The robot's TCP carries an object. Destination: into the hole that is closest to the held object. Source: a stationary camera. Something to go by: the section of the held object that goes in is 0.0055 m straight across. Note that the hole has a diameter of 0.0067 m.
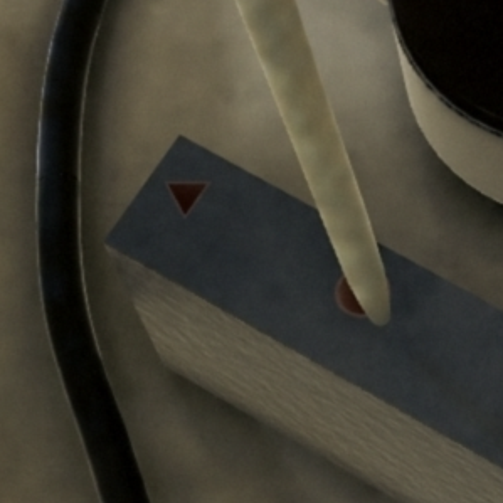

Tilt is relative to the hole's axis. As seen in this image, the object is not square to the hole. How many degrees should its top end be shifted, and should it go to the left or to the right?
2 degrees, to the right
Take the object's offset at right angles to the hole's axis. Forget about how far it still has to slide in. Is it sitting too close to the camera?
Yes
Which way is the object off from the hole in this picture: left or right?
right
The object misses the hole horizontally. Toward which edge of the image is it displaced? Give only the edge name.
right
